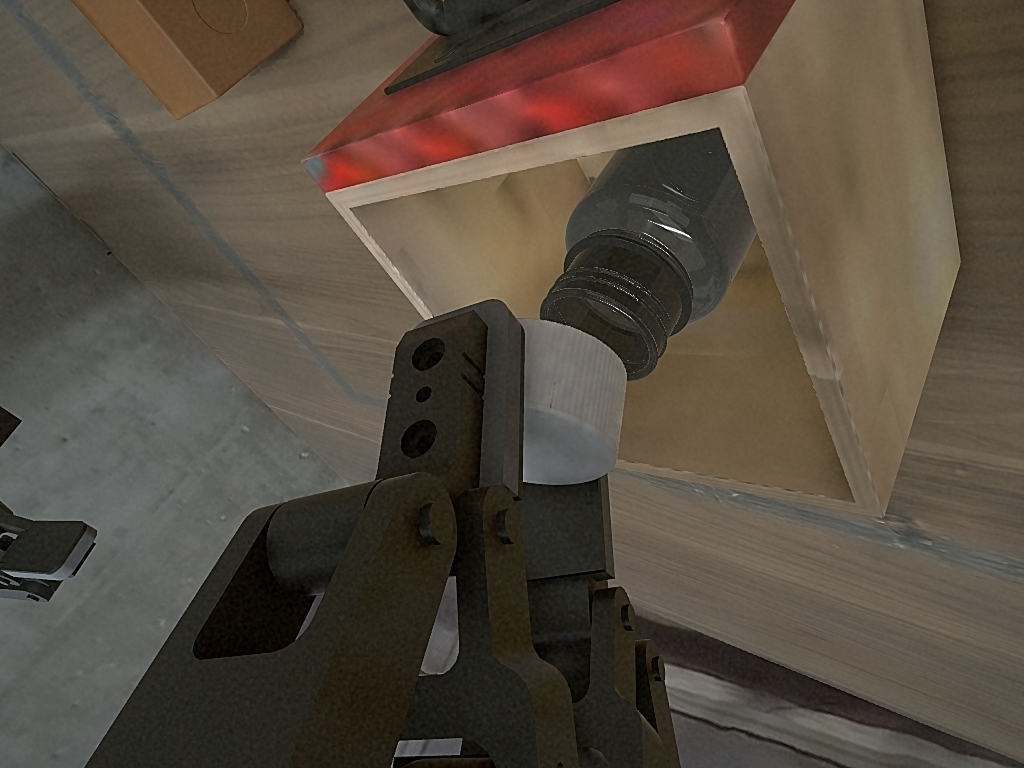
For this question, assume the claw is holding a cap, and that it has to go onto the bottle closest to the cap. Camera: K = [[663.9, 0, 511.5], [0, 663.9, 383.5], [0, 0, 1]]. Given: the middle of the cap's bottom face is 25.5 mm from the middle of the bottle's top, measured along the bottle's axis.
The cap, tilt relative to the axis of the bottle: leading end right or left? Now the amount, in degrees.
Left, 19°
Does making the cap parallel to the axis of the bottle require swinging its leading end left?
No
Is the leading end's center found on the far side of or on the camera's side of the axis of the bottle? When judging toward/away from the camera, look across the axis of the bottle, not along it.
Camera's side
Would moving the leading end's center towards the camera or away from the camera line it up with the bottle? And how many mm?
Away, 18.7 mm
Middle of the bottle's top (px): [594, 340]
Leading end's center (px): [538, 369]
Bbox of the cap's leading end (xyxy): [453, 317, 627, 411]
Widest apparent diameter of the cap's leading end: 177 px
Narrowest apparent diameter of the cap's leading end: 90 px
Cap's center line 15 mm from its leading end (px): [526, 433]
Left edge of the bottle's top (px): [539, 305]
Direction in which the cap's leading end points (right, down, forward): [0.18, -0.86, 0.48]
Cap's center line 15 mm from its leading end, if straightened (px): [502, 425]
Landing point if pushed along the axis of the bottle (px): [592, 285]
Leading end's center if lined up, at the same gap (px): [546, 418]
